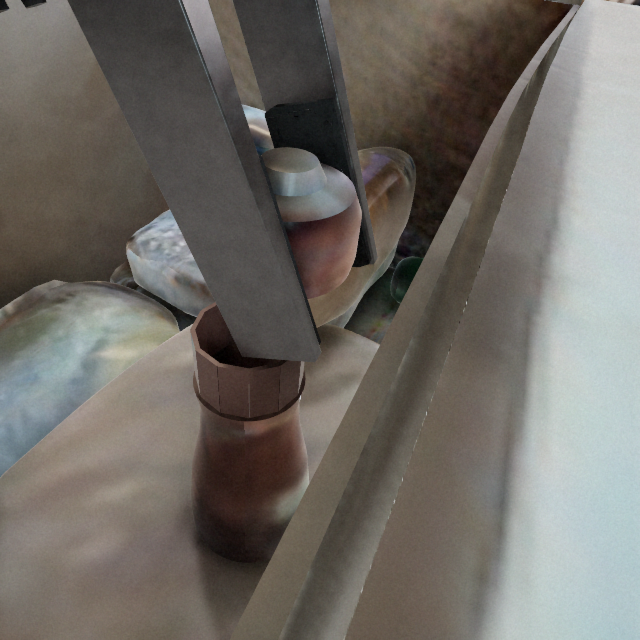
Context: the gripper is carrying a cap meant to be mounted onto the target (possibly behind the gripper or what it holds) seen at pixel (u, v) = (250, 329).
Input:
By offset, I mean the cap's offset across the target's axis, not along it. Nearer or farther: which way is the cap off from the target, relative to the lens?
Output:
Farther
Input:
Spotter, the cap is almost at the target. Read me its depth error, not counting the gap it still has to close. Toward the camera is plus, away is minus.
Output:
-11 mm
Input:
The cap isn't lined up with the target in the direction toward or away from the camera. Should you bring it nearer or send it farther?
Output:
Nearer
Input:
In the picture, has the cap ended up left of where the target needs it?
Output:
No
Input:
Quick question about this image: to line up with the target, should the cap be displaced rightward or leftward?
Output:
It should be displaced leftward.
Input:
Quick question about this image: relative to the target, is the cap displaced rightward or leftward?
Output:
It's displaced rightward.
